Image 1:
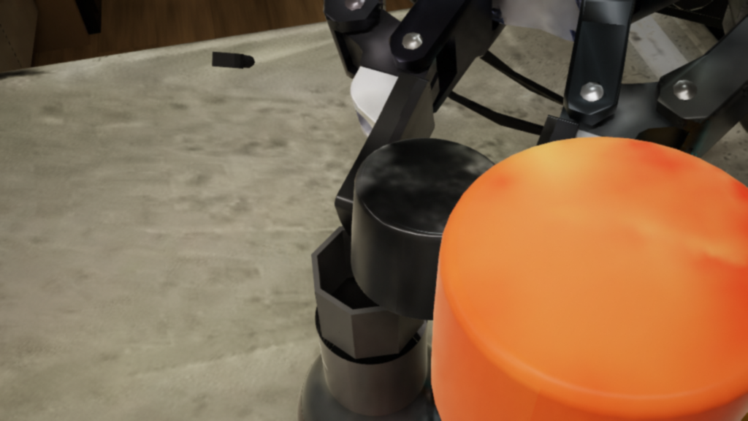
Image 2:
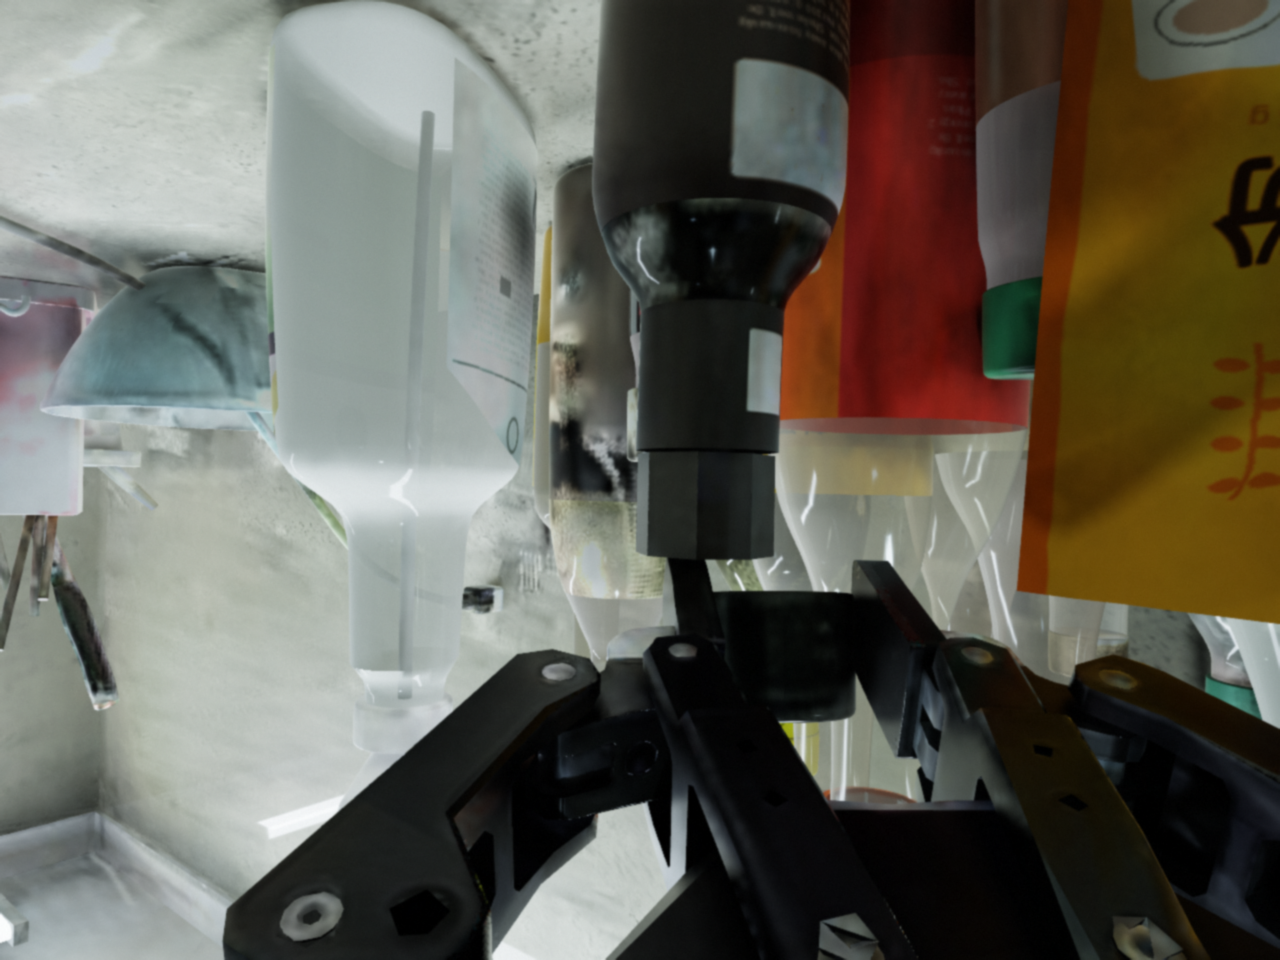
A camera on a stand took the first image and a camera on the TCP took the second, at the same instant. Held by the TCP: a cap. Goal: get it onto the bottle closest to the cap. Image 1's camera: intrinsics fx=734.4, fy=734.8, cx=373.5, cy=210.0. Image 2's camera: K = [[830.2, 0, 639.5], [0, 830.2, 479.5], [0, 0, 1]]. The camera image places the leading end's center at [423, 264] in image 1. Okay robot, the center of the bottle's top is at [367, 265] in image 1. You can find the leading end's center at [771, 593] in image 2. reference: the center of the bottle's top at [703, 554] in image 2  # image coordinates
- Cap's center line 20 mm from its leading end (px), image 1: [432, 197]
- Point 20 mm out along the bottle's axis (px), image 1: [363, 211]
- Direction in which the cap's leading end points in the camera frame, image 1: [-0.05, 0.74, 0.67]
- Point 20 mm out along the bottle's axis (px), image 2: [701, 650]
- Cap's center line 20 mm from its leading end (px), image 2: [773, 692]
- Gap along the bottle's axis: 7.8 mm
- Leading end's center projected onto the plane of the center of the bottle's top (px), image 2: [772, 555]
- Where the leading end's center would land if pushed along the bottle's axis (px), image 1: [422, 283]
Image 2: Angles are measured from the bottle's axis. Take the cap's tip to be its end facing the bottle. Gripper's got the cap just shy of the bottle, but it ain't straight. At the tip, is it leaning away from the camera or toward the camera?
Away
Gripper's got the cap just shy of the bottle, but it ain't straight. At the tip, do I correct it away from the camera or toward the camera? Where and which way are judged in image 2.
Toward
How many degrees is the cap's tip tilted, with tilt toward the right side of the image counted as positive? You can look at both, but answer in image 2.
-2°
